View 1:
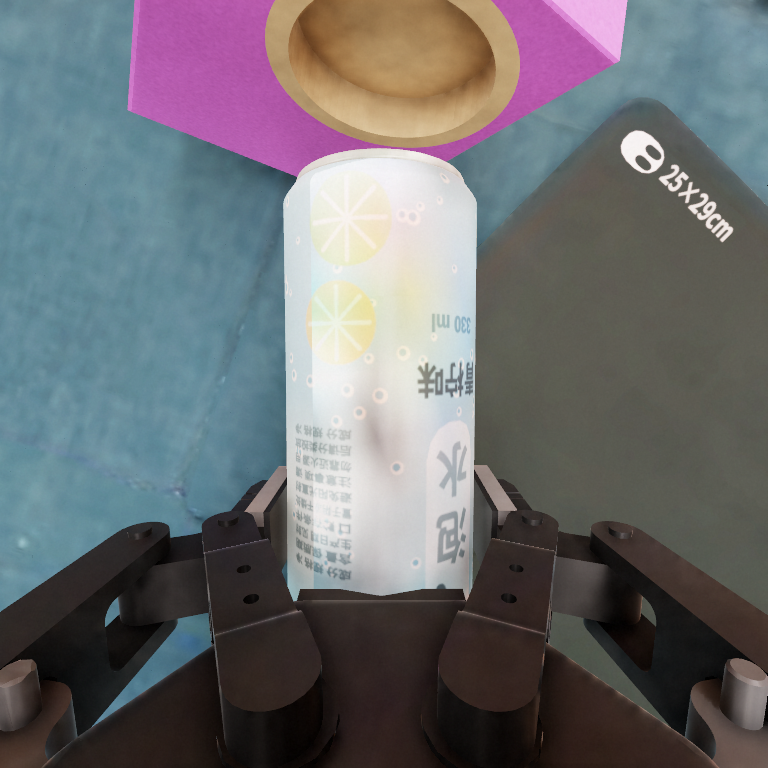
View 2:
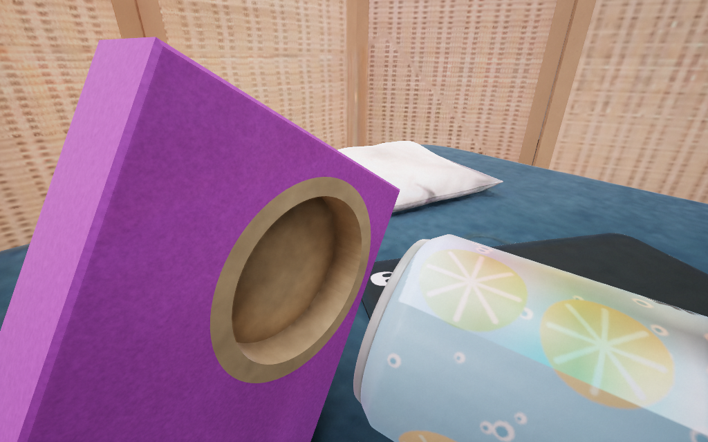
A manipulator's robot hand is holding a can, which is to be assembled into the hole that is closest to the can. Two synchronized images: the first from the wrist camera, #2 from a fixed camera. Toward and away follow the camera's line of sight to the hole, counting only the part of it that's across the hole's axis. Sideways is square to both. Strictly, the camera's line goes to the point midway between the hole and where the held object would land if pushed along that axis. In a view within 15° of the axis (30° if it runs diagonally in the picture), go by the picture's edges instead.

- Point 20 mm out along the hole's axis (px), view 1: (382, 142)
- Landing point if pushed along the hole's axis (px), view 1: (395, 70)
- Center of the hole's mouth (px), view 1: (391, 77)
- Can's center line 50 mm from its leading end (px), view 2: (591, 410)
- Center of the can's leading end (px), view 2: (394, 316)
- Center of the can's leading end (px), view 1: (380, 185)
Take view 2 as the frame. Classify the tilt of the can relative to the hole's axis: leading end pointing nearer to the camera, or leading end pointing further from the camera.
Nearer
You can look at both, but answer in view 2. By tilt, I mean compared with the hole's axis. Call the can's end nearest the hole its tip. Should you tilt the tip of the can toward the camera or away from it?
away
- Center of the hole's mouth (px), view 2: (309, 281)
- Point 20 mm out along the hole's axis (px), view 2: (353, 305)
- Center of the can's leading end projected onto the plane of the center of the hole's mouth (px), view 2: (311, 272)
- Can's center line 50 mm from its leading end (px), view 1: (378, 357)
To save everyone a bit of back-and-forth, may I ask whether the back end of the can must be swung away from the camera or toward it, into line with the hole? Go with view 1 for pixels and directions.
Toward
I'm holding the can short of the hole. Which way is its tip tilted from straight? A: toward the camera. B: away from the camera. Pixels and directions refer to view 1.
A
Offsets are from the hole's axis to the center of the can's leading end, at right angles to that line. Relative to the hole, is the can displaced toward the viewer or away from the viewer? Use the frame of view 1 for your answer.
Toward the viewer
